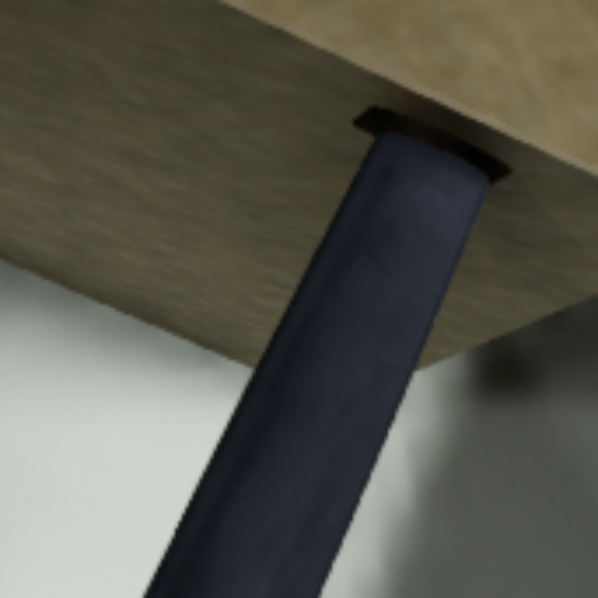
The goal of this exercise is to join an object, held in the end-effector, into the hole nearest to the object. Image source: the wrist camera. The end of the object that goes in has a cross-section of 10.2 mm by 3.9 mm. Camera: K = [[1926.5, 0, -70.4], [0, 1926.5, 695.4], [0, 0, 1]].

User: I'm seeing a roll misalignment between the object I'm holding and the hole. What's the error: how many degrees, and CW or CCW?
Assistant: 12° CCW

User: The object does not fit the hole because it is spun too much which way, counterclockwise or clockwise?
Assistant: counterclockwise

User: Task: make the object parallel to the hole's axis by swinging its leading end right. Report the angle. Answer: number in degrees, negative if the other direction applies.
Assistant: -4

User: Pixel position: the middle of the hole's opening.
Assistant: [433, 145]

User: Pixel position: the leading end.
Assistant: [436, 150]

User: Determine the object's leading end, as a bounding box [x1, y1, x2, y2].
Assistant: [377, 120, 495, 181]

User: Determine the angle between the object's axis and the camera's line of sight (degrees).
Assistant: 67 deg

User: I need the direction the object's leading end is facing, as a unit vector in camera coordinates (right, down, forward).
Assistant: [0.42, -0.90, 0.06]

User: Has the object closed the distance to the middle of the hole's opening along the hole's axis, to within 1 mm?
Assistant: Yes

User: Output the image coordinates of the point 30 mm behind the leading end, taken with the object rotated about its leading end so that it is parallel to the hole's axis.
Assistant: [297, 529]

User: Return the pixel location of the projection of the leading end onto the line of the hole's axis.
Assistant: [431, 152]

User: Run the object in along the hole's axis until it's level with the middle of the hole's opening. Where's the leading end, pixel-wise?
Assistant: [439, 143]
